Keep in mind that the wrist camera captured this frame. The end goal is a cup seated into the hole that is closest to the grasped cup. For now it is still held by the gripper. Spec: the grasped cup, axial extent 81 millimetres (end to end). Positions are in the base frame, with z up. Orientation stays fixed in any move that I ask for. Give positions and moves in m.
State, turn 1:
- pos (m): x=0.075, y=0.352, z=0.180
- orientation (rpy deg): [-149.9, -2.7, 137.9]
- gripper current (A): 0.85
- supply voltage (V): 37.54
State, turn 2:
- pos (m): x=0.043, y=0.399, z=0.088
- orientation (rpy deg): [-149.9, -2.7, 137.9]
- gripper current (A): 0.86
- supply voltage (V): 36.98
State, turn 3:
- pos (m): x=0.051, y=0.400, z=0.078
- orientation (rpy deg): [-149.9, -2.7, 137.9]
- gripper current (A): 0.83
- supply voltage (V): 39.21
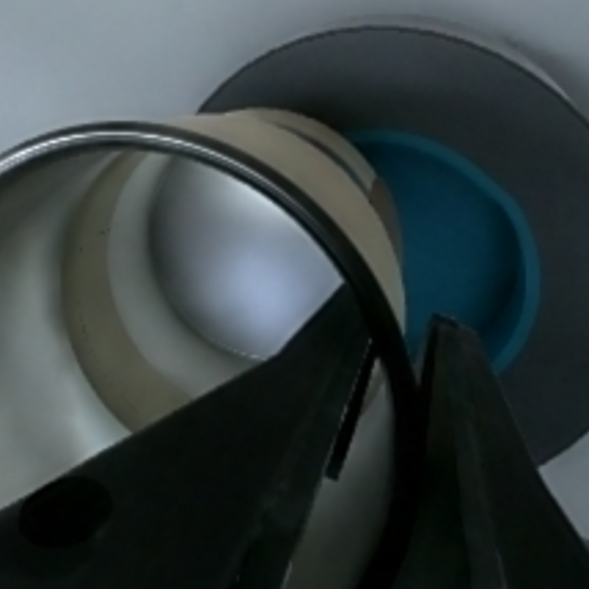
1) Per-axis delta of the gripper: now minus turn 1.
x=-0.024, y=0.048, z=-0.102

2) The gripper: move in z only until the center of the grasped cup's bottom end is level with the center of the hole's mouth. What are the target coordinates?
x=0.051, y=0.400, z=0.073
